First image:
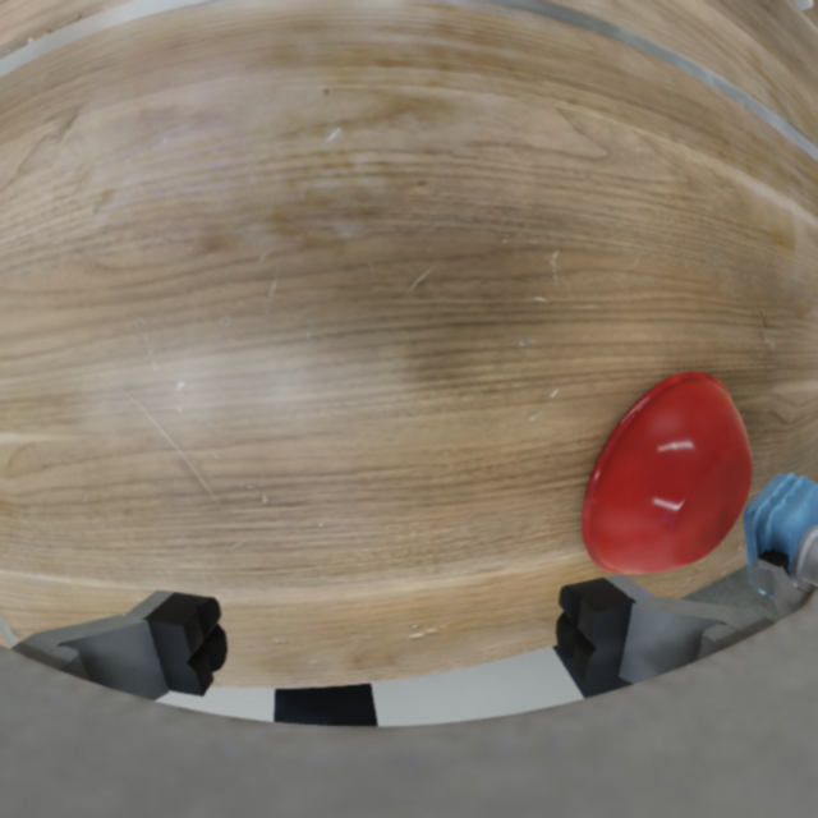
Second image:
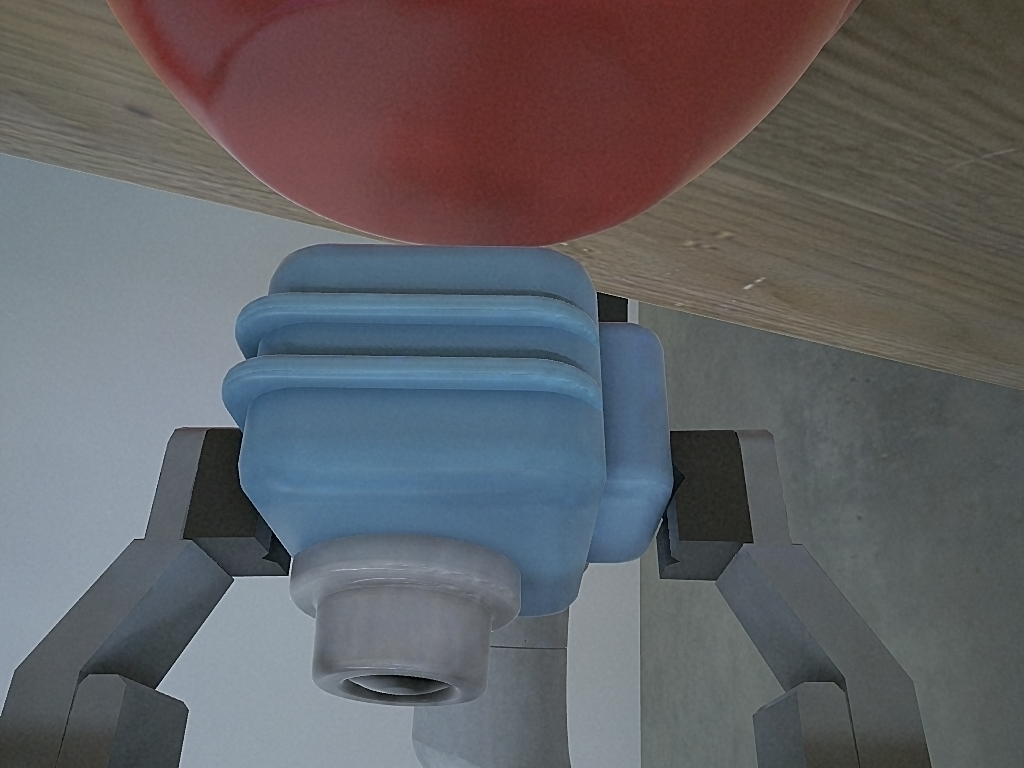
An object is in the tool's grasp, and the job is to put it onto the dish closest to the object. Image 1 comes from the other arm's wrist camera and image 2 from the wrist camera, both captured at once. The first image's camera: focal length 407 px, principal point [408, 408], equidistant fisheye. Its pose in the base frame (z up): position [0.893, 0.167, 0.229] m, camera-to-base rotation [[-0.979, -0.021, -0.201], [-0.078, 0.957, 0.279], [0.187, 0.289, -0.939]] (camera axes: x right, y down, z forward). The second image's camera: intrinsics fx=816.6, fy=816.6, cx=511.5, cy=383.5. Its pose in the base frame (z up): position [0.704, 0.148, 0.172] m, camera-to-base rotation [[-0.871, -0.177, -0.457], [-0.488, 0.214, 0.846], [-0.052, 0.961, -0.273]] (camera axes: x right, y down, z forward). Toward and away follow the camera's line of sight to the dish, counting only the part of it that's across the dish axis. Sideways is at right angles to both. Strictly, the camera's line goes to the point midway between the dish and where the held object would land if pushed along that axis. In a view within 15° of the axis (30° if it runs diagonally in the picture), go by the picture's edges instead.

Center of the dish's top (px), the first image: [716, 509]
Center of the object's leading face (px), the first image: [764, 529]
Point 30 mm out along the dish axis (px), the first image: [747, 530]
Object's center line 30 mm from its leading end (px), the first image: [802, 542]
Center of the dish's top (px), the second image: [455, 153]
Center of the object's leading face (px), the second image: [447, 354]
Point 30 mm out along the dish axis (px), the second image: [443, 303]
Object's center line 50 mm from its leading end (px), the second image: [427, 670]
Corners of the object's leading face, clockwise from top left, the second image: [275, 235], [588, 238], [564, 435], [350, 433]
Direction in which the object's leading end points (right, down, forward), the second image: [0.01, -0.86, 0.50]
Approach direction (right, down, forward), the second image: [0.05, -0.96, 0.27]
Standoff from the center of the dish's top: 41.9 mm
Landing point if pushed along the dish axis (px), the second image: [464, 130]
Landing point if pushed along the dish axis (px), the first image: [718, 499]

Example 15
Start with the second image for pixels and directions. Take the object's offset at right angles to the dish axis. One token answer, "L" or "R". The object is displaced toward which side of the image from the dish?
R

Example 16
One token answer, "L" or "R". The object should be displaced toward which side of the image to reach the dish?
L

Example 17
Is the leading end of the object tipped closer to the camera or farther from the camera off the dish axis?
Farther

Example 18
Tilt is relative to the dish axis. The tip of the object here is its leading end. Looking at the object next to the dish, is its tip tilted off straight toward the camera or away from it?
Its tip is tilted off away from the camera.

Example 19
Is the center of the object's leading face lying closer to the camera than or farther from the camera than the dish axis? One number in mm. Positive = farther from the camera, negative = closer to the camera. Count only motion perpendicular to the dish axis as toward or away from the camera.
-8.0

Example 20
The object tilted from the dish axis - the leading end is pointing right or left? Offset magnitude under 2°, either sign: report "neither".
neither

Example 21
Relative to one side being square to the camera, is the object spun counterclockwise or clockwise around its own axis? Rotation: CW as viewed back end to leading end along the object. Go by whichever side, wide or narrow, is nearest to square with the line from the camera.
Counterclockwise
